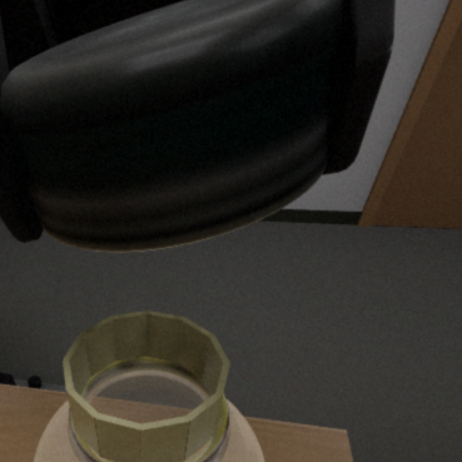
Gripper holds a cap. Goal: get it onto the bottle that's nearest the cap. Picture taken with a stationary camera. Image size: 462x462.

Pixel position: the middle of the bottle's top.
(144, 361)

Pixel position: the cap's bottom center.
(171, 180)

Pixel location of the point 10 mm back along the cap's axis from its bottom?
(161, 102)

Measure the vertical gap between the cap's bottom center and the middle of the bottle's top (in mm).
35.4

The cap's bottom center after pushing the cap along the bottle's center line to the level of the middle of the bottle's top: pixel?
(163, 352)

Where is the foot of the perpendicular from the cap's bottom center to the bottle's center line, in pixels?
(144, 189)

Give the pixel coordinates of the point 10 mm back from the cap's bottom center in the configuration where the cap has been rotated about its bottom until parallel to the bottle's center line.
(175, 100)

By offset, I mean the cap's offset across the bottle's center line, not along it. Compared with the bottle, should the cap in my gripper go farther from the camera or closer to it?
It should go closer to the camera.

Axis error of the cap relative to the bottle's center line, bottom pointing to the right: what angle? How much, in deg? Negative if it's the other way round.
10

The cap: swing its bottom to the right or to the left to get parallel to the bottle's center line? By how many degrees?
10° left

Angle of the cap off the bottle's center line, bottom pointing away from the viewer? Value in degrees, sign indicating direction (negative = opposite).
-1

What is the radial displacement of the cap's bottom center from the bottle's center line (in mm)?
5.1
